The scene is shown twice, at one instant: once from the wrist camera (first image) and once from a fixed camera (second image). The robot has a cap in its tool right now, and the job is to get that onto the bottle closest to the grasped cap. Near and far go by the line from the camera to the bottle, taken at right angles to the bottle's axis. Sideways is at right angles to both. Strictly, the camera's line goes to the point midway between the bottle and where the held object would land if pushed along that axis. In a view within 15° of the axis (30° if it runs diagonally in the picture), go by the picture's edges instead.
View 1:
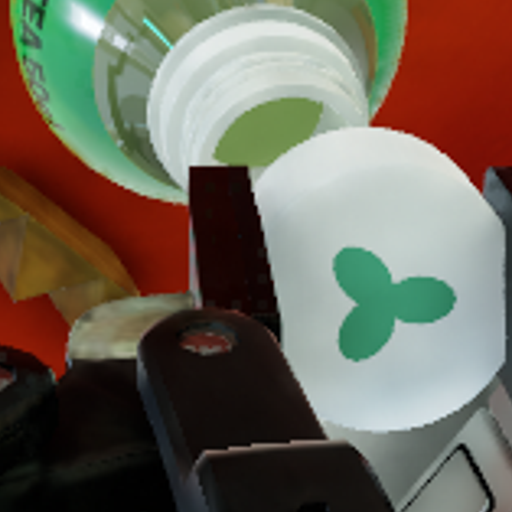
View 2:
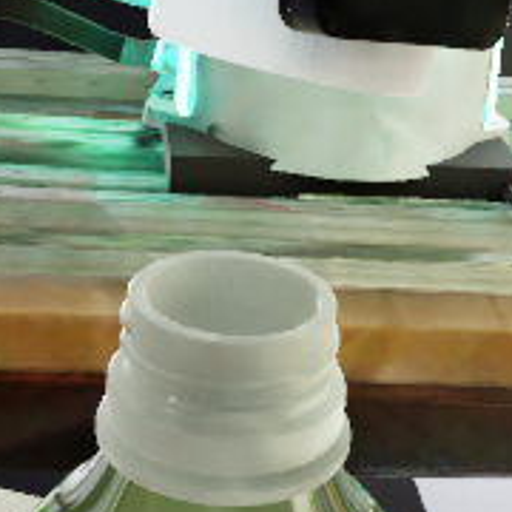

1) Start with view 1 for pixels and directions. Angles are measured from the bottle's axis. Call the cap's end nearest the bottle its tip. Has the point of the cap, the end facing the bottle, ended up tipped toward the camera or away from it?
Away from it
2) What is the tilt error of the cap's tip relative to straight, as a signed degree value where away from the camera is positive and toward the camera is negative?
+13.3°
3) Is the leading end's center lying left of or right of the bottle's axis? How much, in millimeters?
Right, 4 mm
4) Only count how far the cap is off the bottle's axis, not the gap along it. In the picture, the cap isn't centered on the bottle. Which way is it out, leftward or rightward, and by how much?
Rightward, 4 mm
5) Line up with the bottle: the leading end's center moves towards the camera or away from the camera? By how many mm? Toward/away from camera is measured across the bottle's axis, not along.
Away, 2 mm
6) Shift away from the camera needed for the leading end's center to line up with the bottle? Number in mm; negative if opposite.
2
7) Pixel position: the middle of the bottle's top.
(286, 168)
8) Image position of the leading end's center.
(360, 250)
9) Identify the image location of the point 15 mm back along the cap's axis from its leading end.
(383, 297)
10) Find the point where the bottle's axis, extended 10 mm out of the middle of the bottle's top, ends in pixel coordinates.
(303, 204)
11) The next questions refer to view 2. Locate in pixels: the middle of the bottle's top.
(232, 293)
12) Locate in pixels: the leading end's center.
(287, 64)
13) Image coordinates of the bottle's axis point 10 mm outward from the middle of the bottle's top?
(238, 215)
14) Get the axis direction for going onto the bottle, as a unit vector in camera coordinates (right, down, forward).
[-0.09, 0.83, 0.55]
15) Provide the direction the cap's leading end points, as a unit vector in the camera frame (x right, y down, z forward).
[-0.22, 0.90, 0.37]
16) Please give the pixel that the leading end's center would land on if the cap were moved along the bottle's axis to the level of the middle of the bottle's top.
(267, 298)
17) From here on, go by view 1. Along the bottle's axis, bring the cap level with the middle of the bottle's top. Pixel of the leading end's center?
(303, 144)
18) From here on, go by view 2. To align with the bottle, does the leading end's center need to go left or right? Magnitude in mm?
Left, 4 mm
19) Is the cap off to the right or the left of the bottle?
It's off to the right.
